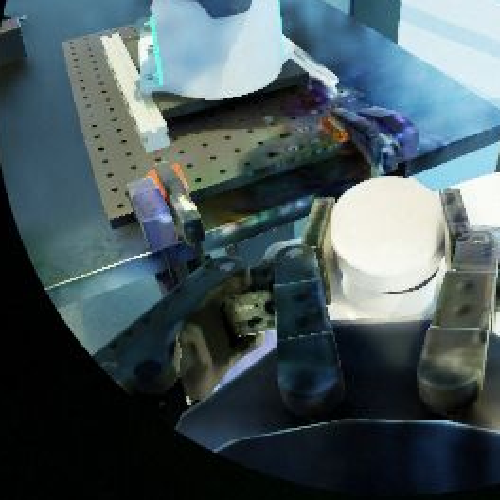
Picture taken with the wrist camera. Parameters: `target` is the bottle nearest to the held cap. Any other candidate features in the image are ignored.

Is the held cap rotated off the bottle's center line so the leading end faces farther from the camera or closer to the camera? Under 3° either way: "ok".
farther
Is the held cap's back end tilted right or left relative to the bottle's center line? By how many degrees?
left, 7°
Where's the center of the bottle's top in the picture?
(392, 256)
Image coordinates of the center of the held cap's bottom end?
(389, 241)
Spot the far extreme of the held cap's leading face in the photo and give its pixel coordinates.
(393, 195)
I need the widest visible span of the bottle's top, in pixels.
96 px
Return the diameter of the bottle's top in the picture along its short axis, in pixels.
69 px
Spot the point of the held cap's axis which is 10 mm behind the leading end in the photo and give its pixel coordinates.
(387, 225)
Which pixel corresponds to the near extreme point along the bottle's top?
(387, 293)
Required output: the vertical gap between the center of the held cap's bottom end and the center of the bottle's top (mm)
7.5 mm
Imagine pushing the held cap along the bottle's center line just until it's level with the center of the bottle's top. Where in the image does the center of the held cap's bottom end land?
(387, 256)
